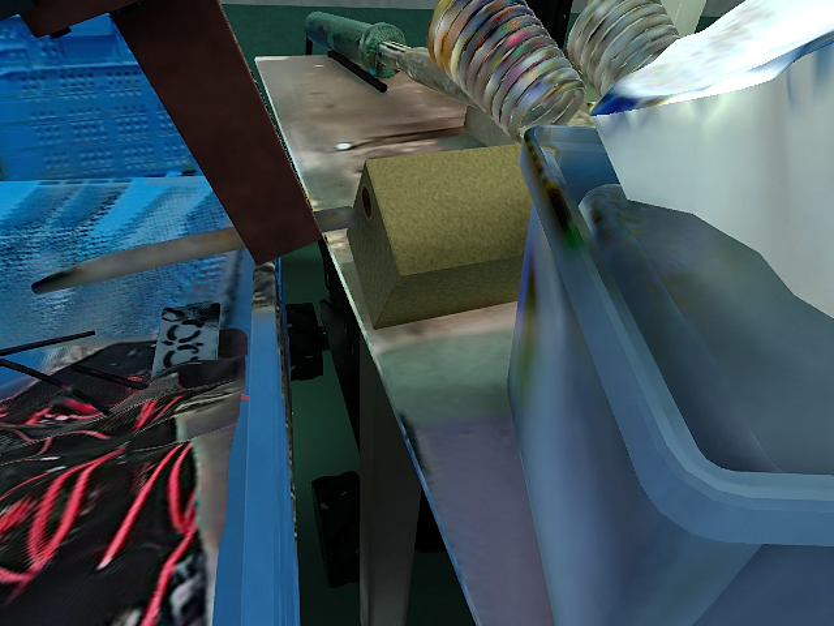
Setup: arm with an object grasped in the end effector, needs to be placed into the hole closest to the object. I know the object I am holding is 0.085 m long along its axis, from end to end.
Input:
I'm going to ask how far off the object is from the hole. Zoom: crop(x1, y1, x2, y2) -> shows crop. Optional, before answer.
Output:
crop(290, 120, 430, 260)
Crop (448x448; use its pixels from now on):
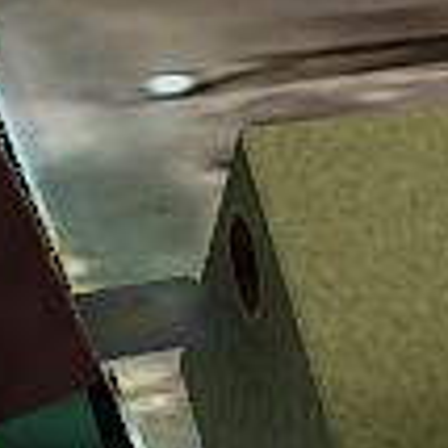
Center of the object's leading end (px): (208, 306)
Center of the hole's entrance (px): (244, 263)
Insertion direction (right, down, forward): [0.93, -0.18, 0.32]
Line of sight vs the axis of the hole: 75 degrees
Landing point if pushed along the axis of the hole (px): (244, 301)
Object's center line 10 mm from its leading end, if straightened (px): (99, 320)

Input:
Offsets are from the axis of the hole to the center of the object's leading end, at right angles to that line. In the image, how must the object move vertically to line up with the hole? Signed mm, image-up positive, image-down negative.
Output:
+3.3 mm

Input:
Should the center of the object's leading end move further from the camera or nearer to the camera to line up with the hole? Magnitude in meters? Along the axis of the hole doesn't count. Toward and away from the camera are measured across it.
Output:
Nearer, 0.0016 m

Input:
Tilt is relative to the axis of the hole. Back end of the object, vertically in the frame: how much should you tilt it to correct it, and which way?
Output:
4°, up

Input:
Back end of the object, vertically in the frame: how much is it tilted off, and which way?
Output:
4°, down
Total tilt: 5 degrees
